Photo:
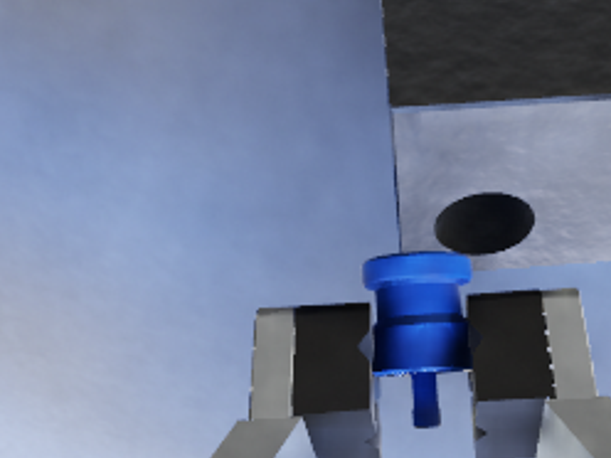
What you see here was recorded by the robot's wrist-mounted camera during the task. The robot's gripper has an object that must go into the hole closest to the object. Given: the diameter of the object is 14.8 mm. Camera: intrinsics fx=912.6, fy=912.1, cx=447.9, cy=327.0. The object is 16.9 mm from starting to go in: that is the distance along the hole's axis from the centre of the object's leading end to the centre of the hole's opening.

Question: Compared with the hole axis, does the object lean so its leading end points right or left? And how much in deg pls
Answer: Right, 3 degrees
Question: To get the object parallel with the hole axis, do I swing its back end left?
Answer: No
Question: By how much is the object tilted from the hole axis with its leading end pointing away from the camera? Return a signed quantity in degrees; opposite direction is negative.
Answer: -27
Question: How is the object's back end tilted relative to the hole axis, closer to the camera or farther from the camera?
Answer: Farther
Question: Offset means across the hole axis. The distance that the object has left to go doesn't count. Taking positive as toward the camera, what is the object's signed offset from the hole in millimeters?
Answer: +16.3 mm
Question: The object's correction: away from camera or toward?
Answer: Away from the camera.
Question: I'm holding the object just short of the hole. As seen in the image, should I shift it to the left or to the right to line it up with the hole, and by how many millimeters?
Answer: To the right, 10.5 mm
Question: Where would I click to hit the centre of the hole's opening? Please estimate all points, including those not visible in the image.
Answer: (484, 225)
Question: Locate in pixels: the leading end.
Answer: (415, 260)
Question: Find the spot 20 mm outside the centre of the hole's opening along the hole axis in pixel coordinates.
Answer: (500, 332)
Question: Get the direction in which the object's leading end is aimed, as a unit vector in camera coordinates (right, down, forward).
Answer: [-0.07, -0.99, 0.08]
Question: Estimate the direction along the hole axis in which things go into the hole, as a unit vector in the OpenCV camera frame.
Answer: [-0.09, -0.85, 0.52]
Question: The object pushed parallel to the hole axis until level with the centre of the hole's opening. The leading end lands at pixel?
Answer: (406, 164)
